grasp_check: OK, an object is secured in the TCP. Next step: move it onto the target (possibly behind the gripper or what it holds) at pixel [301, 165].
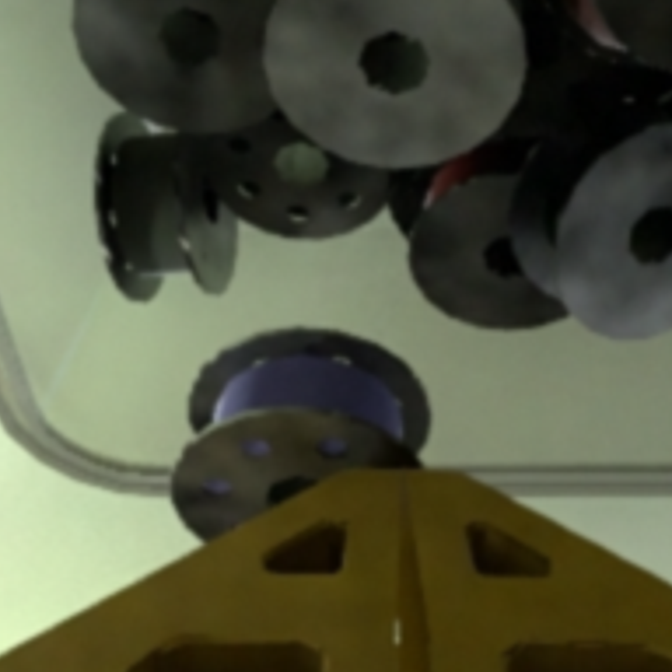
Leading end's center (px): (310, 413)
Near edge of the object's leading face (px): (324, 327)
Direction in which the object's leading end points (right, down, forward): [0.02, -0.59, 0.80]
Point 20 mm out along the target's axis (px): (279, 297)

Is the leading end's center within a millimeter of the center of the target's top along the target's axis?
No
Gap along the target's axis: 29.9 mm
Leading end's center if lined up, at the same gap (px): (265, 378)
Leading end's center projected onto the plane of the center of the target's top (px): (336, 197)

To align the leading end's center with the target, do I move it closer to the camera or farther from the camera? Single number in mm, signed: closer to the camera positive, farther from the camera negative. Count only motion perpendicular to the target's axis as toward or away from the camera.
3.6

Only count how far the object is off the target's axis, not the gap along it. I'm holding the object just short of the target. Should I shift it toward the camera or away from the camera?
I should shift it toward the camera.

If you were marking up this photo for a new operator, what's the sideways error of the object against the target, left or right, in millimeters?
Right, 4.2 mm

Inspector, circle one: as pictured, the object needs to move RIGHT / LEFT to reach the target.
Left
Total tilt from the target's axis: 1°
